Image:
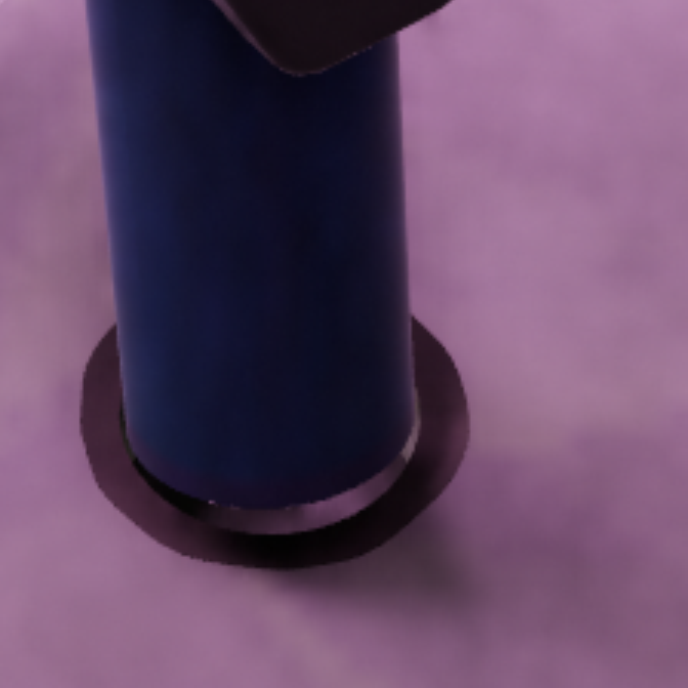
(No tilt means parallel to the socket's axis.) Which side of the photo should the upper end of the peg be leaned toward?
The right.
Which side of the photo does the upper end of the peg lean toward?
The left.
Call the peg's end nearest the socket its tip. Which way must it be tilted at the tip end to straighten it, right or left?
left
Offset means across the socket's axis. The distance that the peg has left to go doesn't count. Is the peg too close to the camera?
Yes.
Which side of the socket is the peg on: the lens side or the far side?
the lens side
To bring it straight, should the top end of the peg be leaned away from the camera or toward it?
Lean it 14.2 degrees toward the camera.
